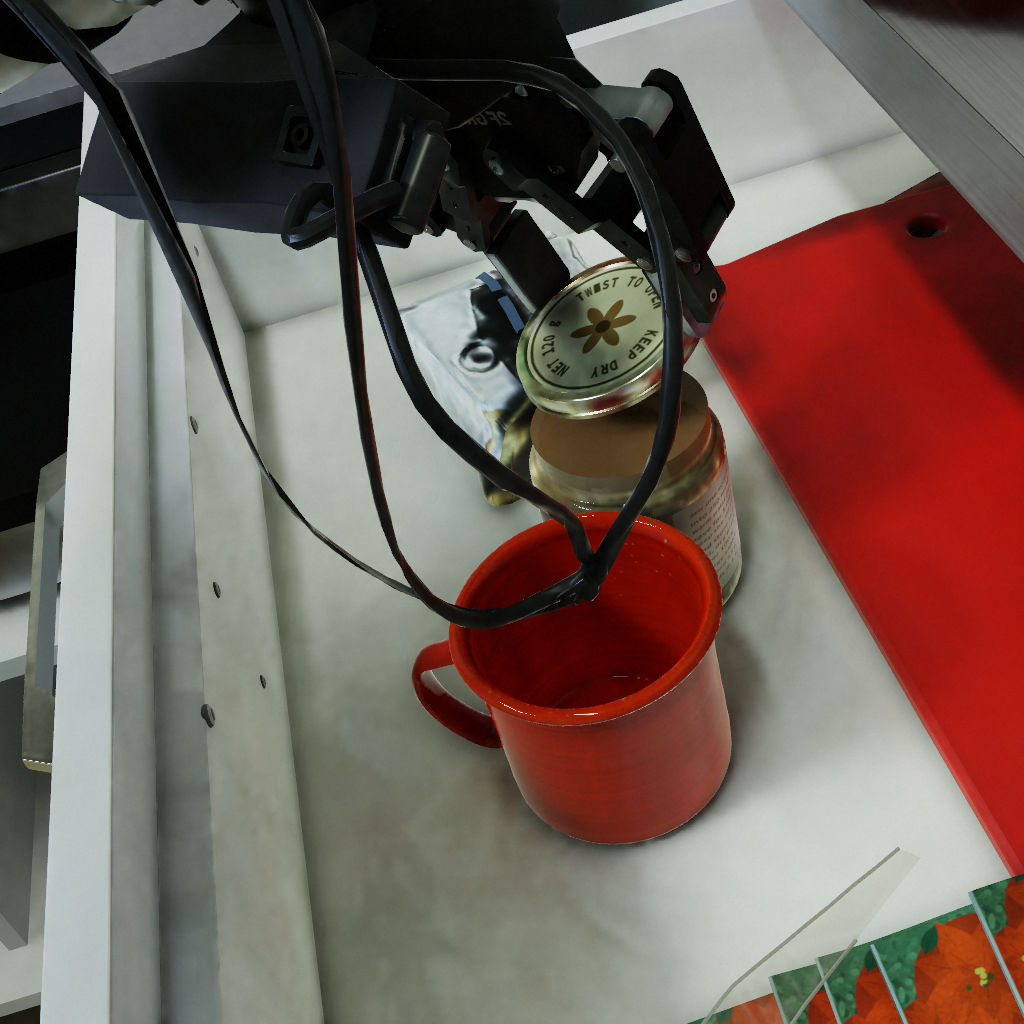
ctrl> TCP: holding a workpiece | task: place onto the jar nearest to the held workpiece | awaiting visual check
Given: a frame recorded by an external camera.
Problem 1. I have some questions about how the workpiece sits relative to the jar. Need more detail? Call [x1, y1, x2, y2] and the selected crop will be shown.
[530, 240, 830, 540]
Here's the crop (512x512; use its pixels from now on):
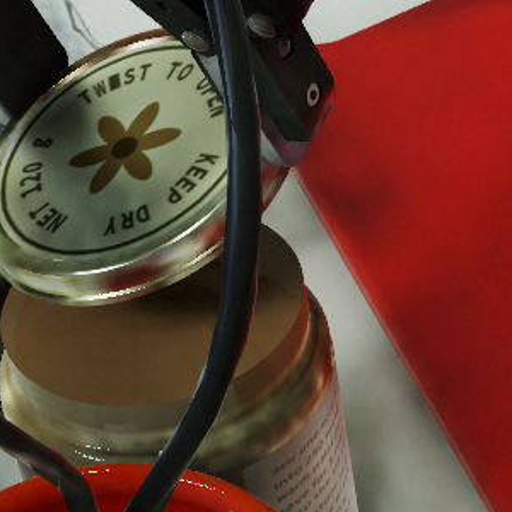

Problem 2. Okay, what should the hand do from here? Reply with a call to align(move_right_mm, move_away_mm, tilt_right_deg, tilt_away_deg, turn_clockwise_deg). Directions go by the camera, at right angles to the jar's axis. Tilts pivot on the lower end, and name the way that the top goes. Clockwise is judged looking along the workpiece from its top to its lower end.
align(-3.6, -13.7, 16, 4, 0)

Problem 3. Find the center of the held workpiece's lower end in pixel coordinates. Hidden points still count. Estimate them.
[140, 173]

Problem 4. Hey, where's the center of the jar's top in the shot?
[150, 301]

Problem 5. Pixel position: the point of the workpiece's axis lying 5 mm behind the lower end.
[130, 157]

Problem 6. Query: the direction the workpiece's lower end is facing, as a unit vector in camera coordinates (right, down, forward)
[0.46, 0.58, 0.67]

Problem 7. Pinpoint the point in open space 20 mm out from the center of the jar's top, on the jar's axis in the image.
[135, 230]

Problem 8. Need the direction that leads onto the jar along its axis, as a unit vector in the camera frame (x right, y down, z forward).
[0.21, 0.71, 0.67]

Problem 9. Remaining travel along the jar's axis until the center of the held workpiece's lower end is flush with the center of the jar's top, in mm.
24.3 mm

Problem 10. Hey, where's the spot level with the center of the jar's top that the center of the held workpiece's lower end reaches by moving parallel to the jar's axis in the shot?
[158, 259]

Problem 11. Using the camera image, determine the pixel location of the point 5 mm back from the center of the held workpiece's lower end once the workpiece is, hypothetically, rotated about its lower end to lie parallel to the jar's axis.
[136, 154]
